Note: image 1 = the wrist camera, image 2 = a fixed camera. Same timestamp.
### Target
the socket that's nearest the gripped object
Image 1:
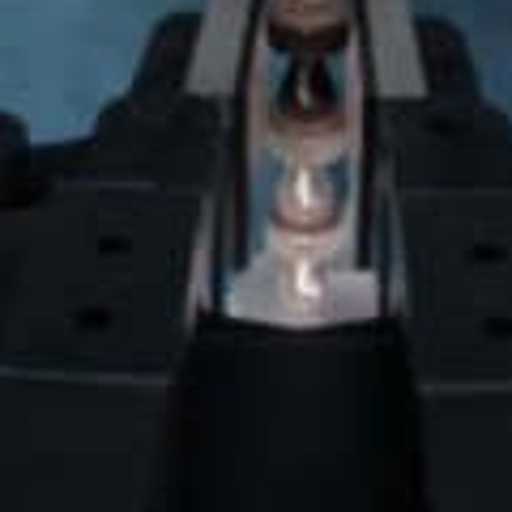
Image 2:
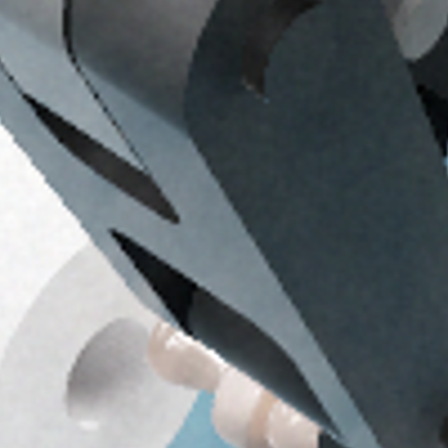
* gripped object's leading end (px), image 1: [303, 300]
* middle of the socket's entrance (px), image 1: [348, 298]
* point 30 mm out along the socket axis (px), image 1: [355, 136]
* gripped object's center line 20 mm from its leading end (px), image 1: [305, 189]
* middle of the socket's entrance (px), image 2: [108, 373]
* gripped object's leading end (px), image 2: [162, 334]
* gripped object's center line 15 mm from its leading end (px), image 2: [276, 406]
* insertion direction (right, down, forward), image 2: [-0.76, -0.45, 0.47]
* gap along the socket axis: 1.2 mm
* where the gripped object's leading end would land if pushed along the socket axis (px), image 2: [153, 329]
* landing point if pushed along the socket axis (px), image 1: [303, 306]
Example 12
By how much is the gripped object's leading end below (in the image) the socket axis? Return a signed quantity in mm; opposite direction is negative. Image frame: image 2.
-6.0
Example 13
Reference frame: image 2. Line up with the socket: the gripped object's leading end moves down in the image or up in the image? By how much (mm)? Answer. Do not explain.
6.0 mm down
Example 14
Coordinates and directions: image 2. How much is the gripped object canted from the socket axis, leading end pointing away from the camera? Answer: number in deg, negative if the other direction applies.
-2
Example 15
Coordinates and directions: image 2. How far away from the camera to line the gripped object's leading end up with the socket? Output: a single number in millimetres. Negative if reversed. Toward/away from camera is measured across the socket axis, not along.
-3.1
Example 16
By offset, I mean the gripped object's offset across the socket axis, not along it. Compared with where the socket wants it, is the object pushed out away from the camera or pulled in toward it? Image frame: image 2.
Pushed out
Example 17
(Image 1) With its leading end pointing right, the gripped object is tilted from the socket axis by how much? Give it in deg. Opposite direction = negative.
0
